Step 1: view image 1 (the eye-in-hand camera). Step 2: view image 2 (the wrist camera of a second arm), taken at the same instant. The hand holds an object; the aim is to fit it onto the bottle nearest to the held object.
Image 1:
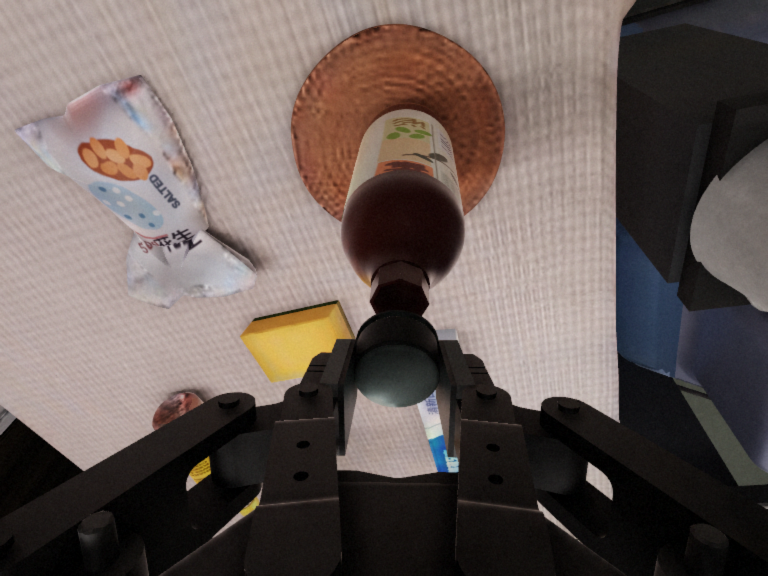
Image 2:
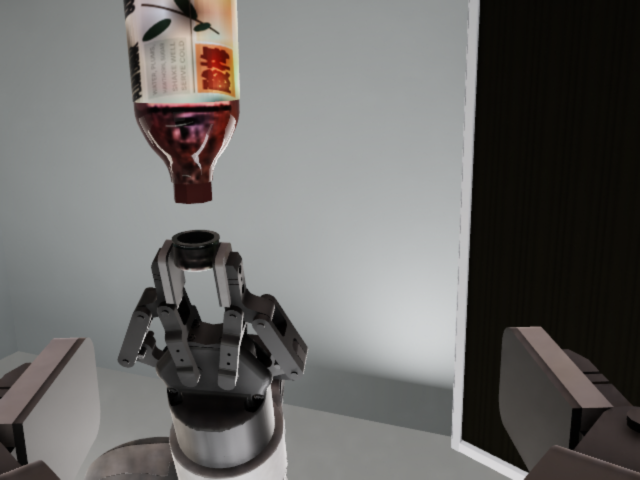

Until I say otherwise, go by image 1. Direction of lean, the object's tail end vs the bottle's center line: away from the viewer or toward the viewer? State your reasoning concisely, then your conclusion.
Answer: If it were straight, the object would be seen about 43° from end-on
It's seen about 39° from end-on
Its tail end leans 43 - 39 = 4° toward the viewer, so its leading end points away from the viewer
=> Toward
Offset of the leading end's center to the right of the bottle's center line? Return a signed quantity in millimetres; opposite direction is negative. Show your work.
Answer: Leading end at (397, 343), bottle at (399, 302)
Gap along the axis ≈ 23.5 mm
Pushed straight on, it lands at (398, 303)
Its miss has a component of 0.3 px to the left
Scale that way ≈ 2.5 px/mm
Offset = 0.3 / 2.5 = 0.1 mm
=> -0.1
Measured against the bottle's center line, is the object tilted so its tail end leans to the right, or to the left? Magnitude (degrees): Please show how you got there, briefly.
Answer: Leading end at (397, 343)
10 mm back along its center line: (396, 362)
If it were straight, that would be at (396, 364)
The difference has a component of 0.6 px to the right
At about 2.94 px/mm, that's 0.6 / 2.94 = 0.2 mm
Its tail end leans asin(0.2 / 10) = 1° that way, so its leading end points to the left
=> 1° right
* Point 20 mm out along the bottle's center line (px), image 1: (397, 336)
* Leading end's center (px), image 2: (195, 237)
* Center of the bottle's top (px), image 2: (193, 200)
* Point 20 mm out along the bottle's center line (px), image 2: (195, 231)
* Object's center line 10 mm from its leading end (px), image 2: (196, 252)
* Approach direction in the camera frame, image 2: [-0.01, -0.97, -0.26]
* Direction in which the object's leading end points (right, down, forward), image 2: [0.00, -0.94, -0.34]
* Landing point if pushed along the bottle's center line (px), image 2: (193, 200)
